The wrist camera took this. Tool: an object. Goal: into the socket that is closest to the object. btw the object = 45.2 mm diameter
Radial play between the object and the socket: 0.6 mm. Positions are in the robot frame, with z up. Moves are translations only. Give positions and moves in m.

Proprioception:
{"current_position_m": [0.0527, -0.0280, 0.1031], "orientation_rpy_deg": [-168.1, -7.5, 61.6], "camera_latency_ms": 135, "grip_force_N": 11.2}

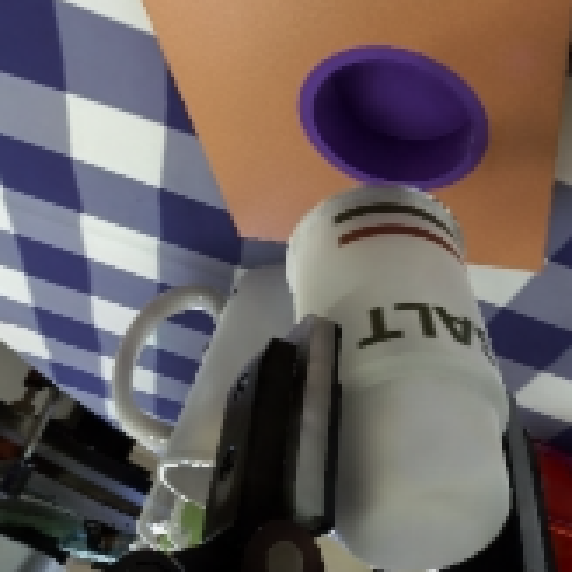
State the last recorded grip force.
11.2 N
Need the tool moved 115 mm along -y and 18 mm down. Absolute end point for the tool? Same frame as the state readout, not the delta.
[0.0527, -0.1430, 0.0851]
